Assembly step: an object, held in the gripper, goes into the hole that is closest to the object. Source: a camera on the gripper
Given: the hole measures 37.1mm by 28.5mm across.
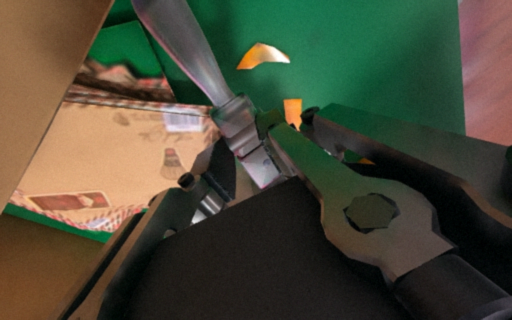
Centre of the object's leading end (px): (272, 172)
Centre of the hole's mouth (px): (274, 170)
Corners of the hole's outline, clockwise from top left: (253, 170), (289, 150), (300, 170), (258, 192)
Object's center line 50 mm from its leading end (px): (239, 122)
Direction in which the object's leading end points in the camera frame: [0.50, 0.71, 0.50]
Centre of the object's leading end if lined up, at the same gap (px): (273, 169)
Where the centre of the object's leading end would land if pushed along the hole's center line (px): (273, 173)

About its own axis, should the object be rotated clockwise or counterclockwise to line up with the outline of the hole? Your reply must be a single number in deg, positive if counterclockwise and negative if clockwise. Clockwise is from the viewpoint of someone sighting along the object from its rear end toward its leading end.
-12

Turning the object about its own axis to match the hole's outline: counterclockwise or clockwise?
Clockwise

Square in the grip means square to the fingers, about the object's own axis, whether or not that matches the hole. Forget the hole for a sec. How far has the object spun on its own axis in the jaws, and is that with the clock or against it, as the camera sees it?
14 degrees against the clock

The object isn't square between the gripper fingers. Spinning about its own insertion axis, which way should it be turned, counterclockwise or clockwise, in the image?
clockwise

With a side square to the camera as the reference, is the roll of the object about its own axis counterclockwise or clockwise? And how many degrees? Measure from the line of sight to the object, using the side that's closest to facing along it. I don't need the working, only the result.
Counterclockwise, 3°

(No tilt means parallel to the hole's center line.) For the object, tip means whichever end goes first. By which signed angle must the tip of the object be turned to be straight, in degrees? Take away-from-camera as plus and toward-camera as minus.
+3°

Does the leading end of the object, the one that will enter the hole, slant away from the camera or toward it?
toward
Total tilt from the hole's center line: 3°
